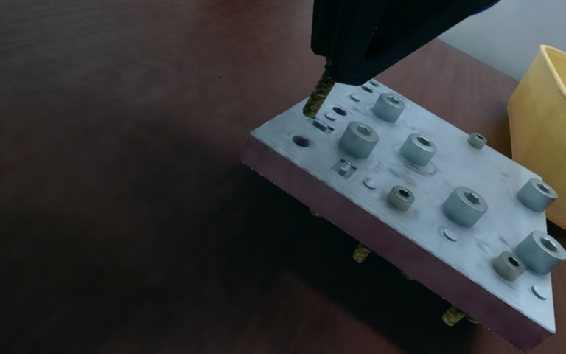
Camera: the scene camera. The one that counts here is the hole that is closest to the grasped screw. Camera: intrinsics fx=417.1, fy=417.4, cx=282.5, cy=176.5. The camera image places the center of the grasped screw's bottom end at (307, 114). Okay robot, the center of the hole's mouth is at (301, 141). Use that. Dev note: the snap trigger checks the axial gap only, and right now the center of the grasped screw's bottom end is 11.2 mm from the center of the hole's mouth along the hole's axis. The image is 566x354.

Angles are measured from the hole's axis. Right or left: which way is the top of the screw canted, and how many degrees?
Right, 4 degrees
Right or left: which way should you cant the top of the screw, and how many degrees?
Left, 4 degrees
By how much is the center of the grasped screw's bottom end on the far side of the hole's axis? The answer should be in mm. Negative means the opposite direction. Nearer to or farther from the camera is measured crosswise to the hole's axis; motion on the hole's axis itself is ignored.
-1.8
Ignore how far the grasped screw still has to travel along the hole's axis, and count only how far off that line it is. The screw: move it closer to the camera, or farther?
Farther
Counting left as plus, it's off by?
2.0 mm
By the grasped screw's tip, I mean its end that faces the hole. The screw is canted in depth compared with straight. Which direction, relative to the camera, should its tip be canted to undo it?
Toward the camera
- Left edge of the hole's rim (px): (292, 137)
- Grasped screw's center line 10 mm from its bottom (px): (321, 91)
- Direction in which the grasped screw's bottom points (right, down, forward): [-0.41, 0.66, 0.63]
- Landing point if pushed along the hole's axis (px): (294, 140)
